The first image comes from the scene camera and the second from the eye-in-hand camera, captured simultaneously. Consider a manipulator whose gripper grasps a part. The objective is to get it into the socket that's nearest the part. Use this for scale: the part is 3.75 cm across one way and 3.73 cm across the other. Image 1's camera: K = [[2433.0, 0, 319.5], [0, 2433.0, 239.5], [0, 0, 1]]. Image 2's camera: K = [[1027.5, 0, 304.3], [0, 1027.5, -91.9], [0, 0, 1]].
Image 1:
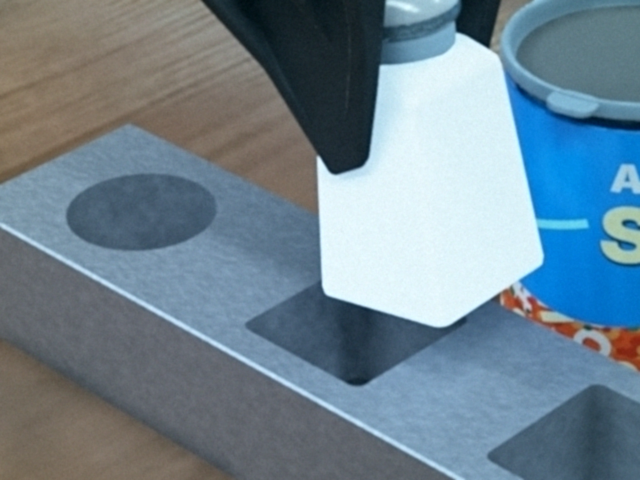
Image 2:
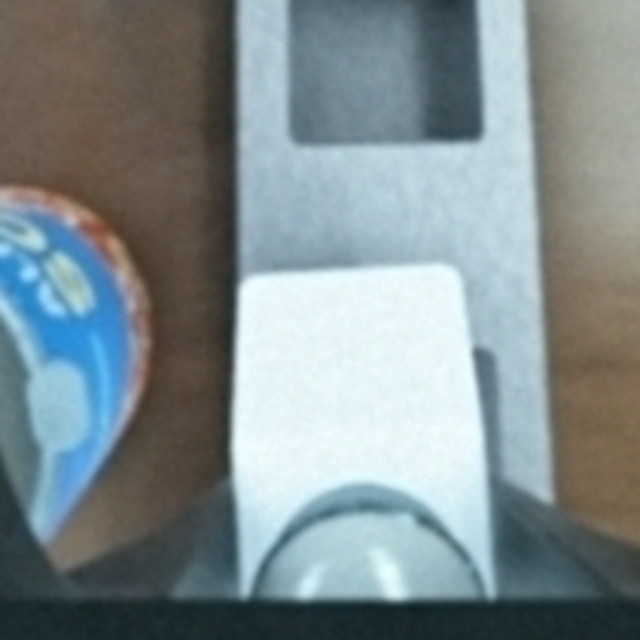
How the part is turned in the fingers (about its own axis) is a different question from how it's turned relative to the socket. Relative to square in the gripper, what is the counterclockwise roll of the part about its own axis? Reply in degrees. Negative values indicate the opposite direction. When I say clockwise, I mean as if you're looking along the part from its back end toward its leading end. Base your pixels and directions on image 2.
3
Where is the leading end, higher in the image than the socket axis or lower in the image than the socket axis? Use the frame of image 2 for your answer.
Higher
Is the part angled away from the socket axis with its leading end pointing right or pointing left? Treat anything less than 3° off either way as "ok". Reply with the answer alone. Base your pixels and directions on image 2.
ok
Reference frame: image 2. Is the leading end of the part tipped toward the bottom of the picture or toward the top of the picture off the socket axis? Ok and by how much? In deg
Up, 9°
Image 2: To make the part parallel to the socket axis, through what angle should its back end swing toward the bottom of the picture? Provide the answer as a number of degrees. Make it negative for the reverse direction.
-9
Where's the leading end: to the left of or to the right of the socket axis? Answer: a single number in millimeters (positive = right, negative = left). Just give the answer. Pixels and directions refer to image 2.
-7.8
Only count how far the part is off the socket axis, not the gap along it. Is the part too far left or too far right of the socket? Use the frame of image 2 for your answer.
left
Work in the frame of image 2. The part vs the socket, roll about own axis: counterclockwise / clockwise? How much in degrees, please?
Counterclockwise, 3°
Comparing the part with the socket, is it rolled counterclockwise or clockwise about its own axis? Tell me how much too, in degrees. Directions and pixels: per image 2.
Counterclockwise, 3°
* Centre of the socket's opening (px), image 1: (355, 322)
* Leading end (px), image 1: (434, 280)
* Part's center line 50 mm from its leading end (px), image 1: (407, 78)
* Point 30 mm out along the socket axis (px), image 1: (353, 213)
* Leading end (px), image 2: (355, 377)
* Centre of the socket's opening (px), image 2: (397, 459)
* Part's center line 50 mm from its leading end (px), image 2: (364, 545)
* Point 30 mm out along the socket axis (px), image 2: (408, 523)
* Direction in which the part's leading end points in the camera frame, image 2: [0.03, 0.04, 1.00]
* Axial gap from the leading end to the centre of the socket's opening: 16.1 mm
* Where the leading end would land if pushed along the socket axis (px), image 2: (354, 355)
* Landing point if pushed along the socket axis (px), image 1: (434, 338)
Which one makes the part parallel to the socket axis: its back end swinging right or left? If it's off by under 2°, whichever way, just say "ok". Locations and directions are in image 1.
Right
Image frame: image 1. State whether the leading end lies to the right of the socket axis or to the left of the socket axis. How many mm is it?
Right, 18.3 mm
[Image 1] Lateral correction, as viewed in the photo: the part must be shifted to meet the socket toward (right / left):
Left
